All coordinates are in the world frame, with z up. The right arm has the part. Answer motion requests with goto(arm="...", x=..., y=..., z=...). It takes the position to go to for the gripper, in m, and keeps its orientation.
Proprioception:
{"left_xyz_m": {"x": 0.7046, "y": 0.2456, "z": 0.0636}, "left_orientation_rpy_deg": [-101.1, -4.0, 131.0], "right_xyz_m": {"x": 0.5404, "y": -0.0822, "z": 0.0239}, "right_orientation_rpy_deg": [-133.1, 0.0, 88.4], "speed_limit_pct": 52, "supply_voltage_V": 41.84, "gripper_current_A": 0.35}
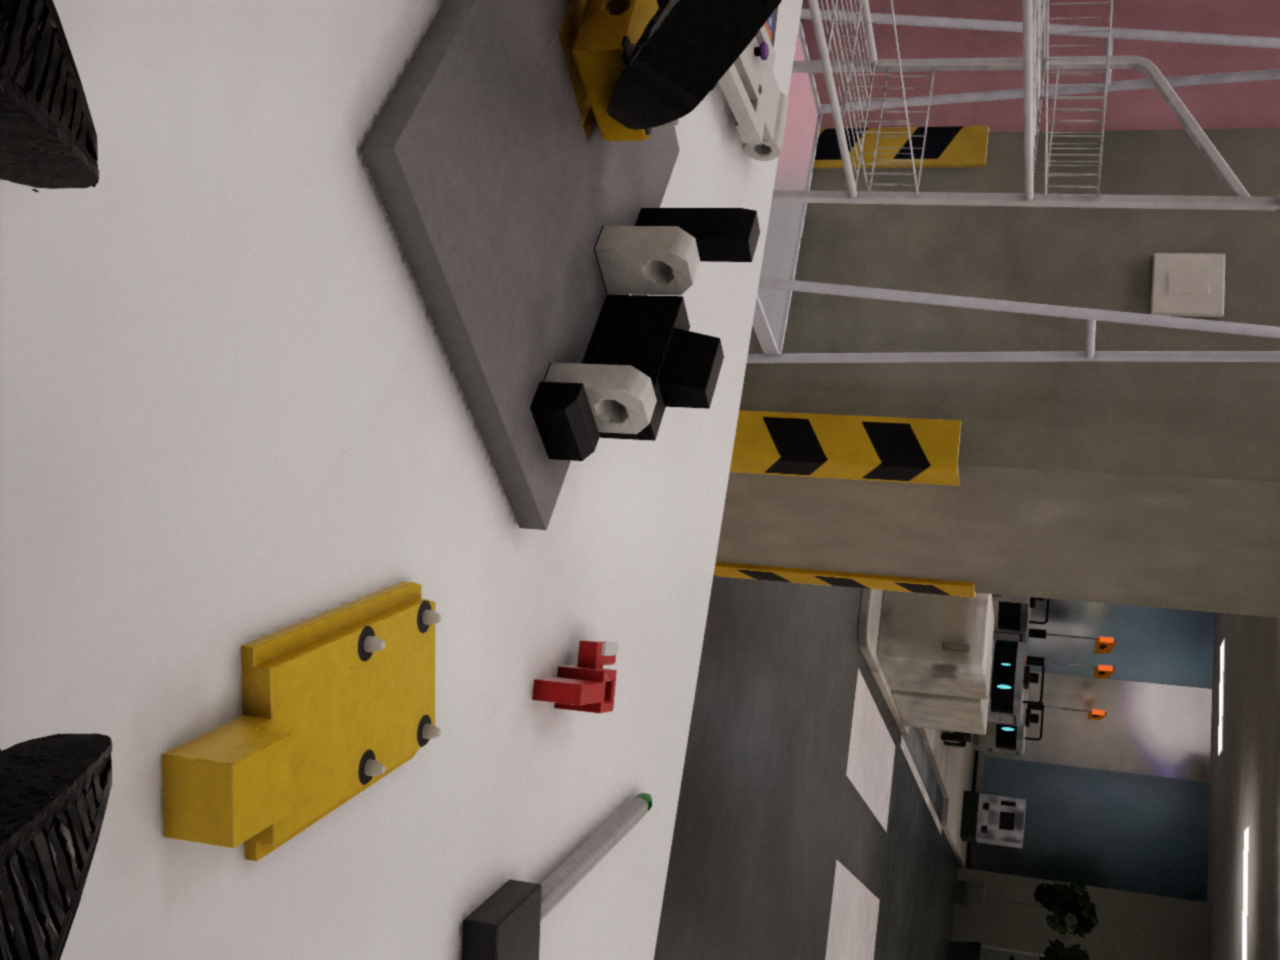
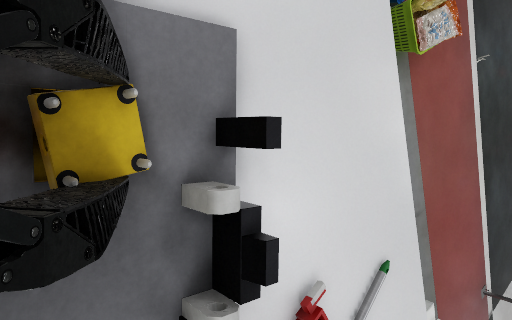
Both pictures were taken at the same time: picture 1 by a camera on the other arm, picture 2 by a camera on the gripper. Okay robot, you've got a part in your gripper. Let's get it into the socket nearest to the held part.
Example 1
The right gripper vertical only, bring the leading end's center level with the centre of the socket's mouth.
goto(arm="right", x=0.5404, y=-0.0822, z=0.0204)
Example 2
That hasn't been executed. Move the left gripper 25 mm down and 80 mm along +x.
goto(arm="left", x=0.7846, y=0.2456, z=0.0386)
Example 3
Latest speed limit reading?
52%
